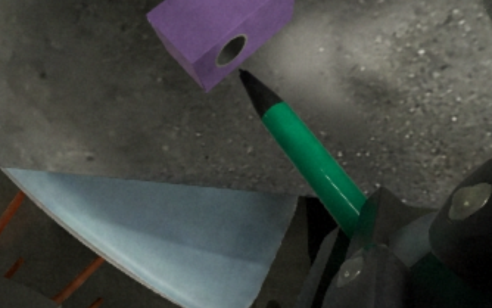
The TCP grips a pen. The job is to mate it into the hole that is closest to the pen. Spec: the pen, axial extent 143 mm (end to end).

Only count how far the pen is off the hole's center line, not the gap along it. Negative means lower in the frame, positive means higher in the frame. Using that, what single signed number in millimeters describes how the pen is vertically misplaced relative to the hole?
-2.9 mm

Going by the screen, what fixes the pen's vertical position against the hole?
Bring it higher

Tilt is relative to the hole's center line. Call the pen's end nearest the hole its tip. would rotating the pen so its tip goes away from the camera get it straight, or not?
no

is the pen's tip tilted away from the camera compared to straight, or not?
yes
